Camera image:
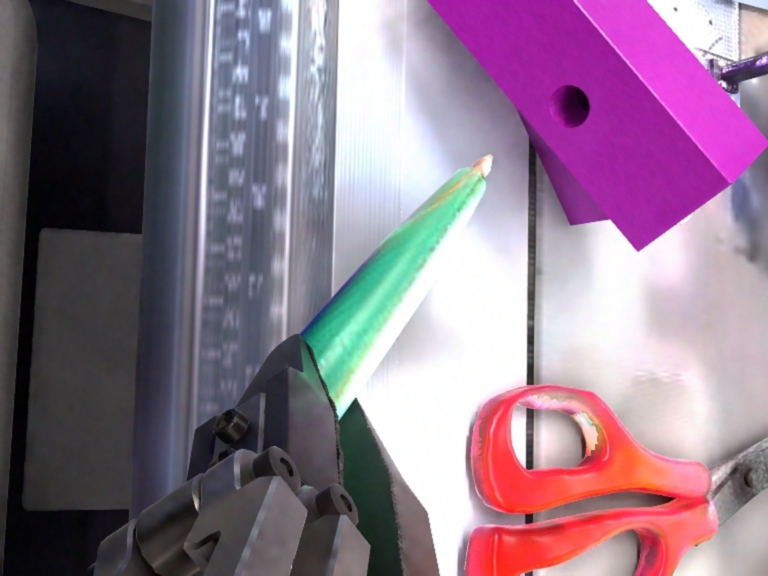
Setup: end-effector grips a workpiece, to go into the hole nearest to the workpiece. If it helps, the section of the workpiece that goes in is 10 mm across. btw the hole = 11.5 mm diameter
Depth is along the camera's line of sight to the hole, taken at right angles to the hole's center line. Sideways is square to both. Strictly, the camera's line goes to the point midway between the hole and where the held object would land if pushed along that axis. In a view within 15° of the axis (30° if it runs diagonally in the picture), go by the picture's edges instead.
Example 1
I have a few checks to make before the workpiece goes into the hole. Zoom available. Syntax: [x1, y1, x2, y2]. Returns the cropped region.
[400, 70, 630, 300]
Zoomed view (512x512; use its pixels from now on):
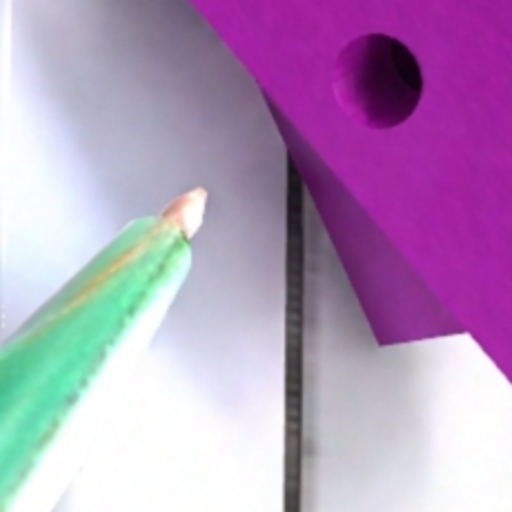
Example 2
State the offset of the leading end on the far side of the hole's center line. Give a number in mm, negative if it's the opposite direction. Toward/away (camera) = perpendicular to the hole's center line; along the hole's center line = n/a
4.4
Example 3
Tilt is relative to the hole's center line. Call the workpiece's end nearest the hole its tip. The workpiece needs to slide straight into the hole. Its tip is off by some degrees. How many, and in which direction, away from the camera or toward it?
17 degrees, toward the camera.
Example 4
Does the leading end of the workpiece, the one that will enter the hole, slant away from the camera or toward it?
toward
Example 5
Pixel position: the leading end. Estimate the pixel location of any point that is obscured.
(201, 191)
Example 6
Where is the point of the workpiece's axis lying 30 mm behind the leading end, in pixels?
(55, 380)
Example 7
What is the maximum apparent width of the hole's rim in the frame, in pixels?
97 px
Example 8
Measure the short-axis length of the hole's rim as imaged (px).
89 px
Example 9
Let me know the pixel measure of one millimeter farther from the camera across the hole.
7.7
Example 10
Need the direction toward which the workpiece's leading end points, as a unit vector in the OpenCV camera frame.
[0.55, -0.70, 0.46]
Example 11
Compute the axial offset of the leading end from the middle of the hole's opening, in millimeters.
38.9 mm
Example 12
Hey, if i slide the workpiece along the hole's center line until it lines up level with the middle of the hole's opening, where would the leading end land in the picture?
(351, 106)
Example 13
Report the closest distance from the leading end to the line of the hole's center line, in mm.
4.5 mm
